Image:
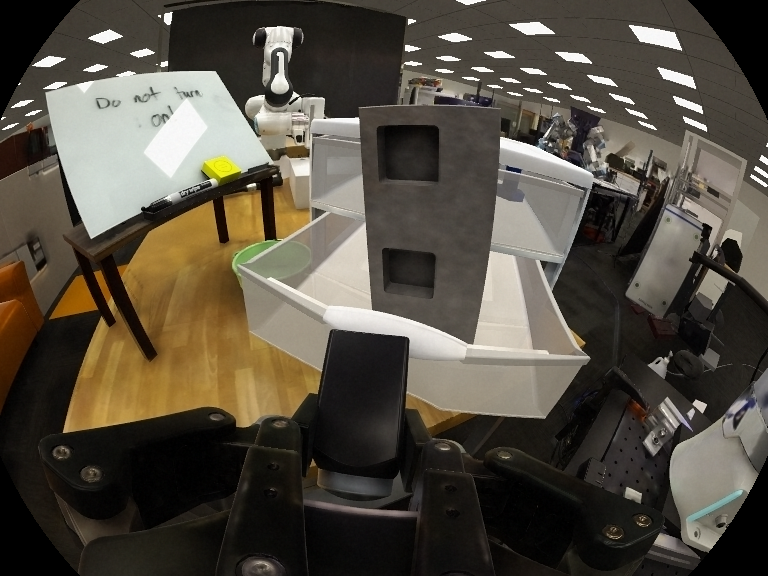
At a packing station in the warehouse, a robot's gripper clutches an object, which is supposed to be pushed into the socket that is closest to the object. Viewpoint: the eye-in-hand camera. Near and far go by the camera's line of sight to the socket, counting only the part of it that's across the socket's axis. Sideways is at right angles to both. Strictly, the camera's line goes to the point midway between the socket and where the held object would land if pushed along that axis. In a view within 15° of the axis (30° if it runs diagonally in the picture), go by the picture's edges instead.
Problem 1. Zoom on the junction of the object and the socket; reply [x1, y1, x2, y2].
[170, 200, 530, 560]
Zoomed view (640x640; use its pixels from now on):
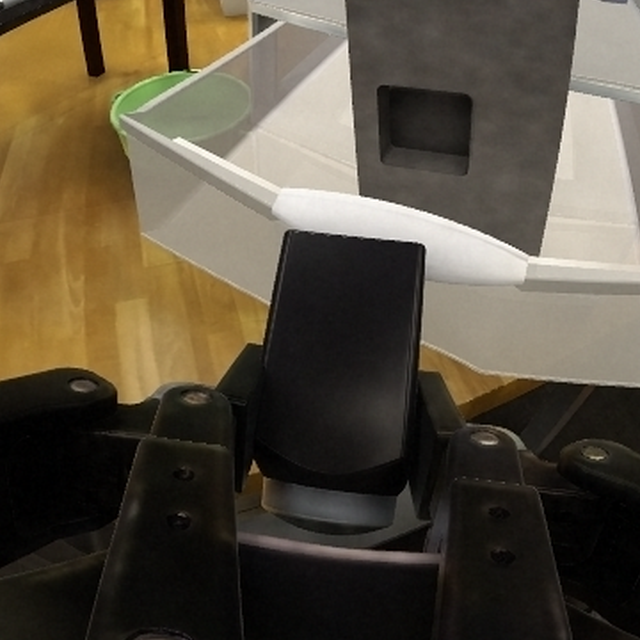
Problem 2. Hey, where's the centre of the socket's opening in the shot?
[423, 131]
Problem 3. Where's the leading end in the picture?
[357, 264]
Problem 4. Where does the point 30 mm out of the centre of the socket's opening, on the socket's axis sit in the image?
[402, 174]
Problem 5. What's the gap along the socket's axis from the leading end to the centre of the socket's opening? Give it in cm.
7.42 cm
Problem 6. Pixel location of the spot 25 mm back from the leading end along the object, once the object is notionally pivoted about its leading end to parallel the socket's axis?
[321, 333]
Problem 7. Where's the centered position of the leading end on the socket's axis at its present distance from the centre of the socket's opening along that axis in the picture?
[357, 263]
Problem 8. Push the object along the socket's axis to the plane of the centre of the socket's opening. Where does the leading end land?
[423, 132]
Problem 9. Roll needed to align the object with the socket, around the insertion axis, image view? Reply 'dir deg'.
ccw 6
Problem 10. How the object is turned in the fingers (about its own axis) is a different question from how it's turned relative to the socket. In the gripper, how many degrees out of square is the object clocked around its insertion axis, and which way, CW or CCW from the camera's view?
8° CCW
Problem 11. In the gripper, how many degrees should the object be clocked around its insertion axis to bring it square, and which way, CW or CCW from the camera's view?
8° CW
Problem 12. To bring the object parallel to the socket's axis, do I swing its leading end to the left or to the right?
Right
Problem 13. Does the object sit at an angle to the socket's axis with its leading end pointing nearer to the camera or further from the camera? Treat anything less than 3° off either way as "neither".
Nearer
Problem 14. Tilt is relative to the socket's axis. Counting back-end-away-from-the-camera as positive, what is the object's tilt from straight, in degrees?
17 degrees
